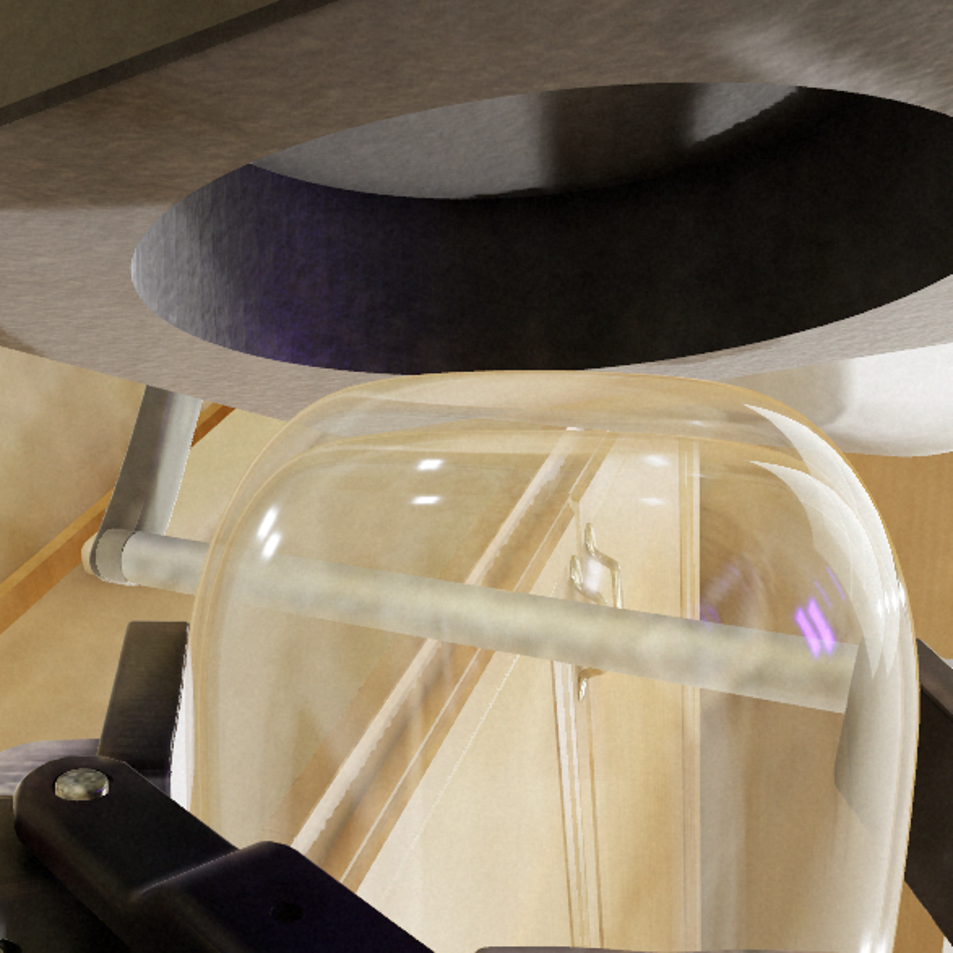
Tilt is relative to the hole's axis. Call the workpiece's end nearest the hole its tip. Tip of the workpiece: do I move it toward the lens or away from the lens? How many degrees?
Away from the lens, 6°

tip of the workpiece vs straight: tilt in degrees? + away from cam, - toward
-6°

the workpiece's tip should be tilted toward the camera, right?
no

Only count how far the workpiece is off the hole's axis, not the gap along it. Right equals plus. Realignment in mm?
1 mm

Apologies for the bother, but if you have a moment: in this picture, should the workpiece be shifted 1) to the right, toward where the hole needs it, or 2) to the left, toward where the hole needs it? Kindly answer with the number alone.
1

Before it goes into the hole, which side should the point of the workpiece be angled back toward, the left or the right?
It should be angled back toward the left.

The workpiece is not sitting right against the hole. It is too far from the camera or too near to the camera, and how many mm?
Too far from the camera, by 23 mm.
